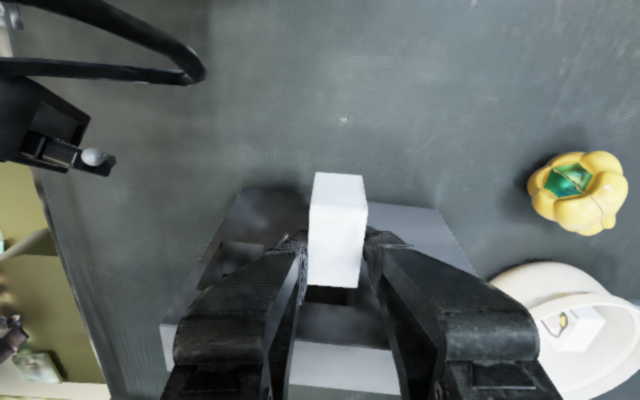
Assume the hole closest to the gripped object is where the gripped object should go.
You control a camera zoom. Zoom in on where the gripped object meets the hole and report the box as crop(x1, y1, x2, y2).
crop(200, 150, 390, 340)
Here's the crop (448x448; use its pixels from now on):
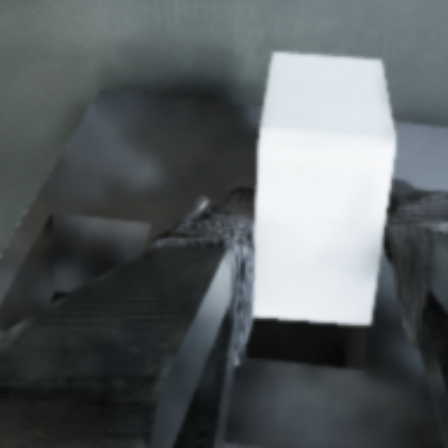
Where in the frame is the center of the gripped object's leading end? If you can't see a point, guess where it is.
(311, 263)
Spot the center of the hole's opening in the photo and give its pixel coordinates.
(307, 295)
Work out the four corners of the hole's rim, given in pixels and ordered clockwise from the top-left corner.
(257, 235), (358, 246), (369, 370), (243, 357)
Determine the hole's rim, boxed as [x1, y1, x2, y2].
[243, 235, 369, 370]
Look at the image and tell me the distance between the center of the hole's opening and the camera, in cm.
16.0 cm
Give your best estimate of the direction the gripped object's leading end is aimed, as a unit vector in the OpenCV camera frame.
[-0.06, 0.89, 0.45]
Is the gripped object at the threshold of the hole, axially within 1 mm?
no
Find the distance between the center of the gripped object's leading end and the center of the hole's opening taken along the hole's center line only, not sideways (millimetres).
8.6 mm
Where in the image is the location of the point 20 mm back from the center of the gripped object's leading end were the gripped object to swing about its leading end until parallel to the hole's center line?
(324, 180)
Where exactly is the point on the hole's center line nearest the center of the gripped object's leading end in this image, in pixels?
(312, 263)
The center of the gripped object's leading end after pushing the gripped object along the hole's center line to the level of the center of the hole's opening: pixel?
(306, 295)
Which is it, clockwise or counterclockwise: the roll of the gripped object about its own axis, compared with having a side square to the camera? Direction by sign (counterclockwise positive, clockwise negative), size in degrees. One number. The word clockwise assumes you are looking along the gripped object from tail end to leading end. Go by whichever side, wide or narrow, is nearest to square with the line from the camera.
2.3
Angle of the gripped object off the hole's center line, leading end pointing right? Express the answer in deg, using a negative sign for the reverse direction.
3.0
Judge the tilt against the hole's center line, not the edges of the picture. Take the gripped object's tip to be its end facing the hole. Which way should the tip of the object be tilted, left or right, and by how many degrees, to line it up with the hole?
Left, 3.0 degrees
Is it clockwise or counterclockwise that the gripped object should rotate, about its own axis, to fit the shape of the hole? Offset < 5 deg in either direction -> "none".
none
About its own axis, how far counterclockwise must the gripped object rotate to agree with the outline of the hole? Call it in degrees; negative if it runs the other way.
0.9
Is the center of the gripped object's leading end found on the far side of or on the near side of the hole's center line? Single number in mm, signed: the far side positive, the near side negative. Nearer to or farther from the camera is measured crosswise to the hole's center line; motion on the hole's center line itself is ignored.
0.0
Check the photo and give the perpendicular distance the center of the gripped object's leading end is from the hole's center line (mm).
0.1 mm
